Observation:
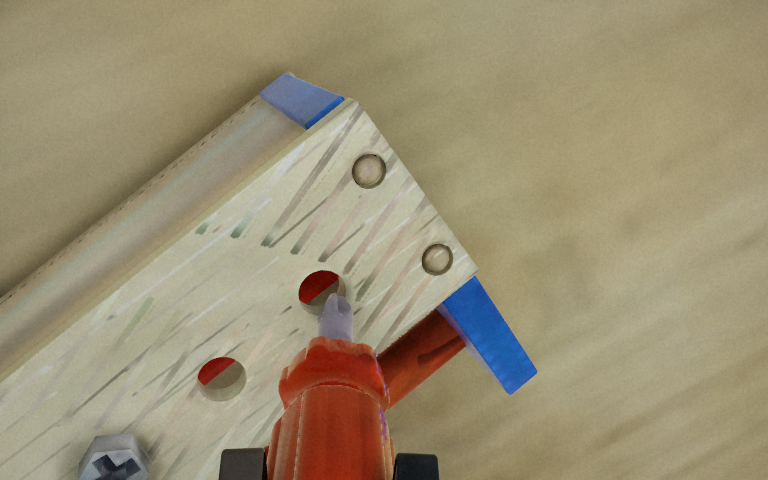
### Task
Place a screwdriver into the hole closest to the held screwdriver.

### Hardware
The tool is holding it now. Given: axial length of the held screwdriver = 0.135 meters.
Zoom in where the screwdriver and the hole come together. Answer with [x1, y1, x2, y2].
[290, 230, 410, 350]
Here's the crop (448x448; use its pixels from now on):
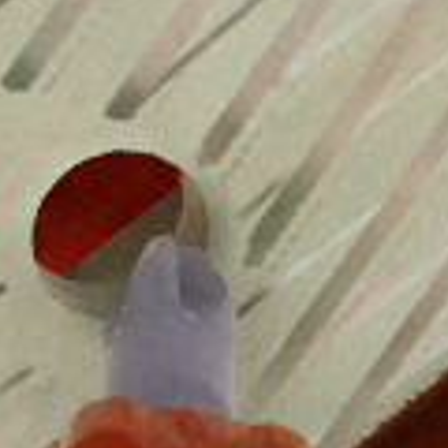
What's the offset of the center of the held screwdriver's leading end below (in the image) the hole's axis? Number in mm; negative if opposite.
-0.5
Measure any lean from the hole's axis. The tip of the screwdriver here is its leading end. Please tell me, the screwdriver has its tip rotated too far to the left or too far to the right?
Too far to the right.
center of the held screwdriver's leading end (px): x=170, y=262
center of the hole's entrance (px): x=120, y=236
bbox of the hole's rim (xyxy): [33, 151, 206, 319]
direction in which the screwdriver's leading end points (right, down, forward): [-0.05, -0.28, 0.96]
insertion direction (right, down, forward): [-0.28, -0.26, 0.92]
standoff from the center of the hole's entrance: 8.7 mm
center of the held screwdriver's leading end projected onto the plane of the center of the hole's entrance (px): x=146, y=227
